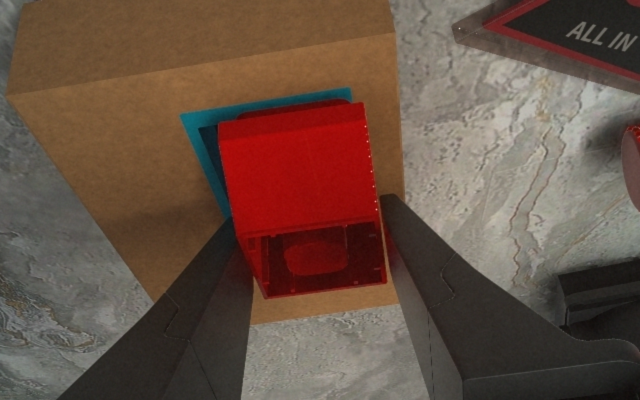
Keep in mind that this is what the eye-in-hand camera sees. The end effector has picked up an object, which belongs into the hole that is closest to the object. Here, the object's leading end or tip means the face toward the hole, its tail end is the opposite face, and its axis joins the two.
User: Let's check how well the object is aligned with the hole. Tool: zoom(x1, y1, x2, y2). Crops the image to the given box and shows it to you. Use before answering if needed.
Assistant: zoom(120, 0, 500, 380)
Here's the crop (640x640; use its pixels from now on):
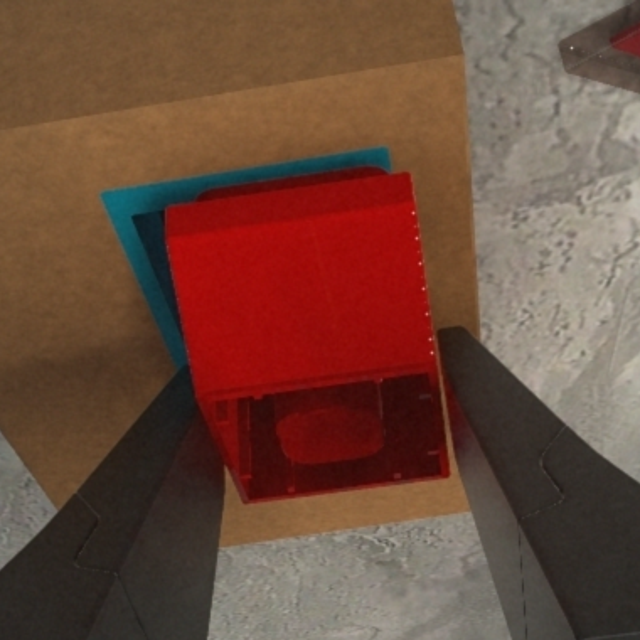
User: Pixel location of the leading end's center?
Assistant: (320, 302)
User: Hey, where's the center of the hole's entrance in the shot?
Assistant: (288, 330)
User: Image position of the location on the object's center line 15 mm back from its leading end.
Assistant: (327, 386)
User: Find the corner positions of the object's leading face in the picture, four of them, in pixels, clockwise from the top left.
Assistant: (188, 188), (389, 159), (422, 389), (267, 410)
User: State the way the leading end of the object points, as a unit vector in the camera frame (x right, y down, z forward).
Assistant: [-0.08, -0.83, 0.56]
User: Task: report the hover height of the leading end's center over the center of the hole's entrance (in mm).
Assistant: 1.2
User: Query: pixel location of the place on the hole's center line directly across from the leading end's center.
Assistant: (289, 336)
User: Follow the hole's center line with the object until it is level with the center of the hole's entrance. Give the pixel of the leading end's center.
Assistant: (319, 295)
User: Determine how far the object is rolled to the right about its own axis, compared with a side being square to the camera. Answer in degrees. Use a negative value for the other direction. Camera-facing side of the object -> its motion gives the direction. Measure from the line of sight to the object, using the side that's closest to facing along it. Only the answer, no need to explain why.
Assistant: -5.4
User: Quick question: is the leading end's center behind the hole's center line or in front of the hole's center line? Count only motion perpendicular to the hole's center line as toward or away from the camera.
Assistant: In front
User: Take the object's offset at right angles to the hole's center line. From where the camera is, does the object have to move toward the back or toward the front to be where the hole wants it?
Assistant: back
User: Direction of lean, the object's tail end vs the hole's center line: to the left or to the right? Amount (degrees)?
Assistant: 1.2° left
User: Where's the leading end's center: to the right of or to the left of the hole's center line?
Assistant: Right
